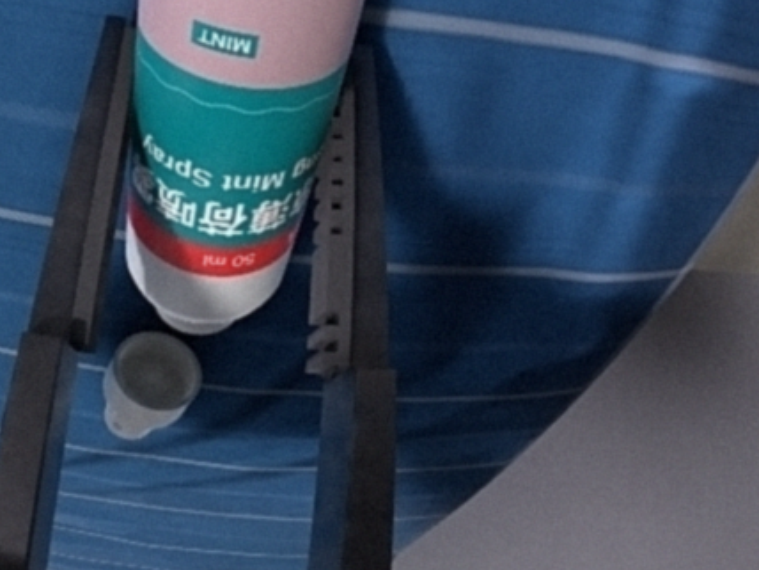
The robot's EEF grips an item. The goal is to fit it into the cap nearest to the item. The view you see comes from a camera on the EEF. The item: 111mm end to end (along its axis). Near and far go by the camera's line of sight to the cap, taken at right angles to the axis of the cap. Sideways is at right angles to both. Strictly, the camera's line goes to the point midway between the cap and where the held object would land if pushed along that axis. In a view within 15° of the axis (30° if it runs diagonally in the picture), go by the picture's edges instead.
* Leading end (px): (197, 297)
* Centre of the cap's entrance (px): (157, 370)
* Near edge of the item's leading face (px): (179, 330)
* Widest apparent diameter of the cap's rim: 81 px
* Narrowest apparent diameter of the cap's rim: 67 px
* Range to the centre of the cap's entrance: 18.7 cm
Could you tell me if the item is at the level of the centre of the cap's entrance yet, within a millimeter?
No
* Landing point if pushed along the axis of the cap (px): (158, 365)
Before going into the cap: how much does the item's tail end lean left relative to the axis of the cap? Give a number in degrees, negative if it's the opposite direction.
11
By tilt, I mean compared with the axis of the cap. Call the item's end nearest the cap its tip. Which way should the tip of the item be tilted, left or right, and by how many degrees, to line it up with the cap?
Left, 11 degrees
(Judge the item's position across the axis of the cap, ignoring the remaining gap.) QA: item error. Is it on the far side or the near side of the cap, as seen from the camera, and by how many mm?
Far side, 1.5 mm
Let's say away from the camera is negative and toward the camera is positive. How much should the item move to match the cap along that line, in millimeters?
+1.5 mm
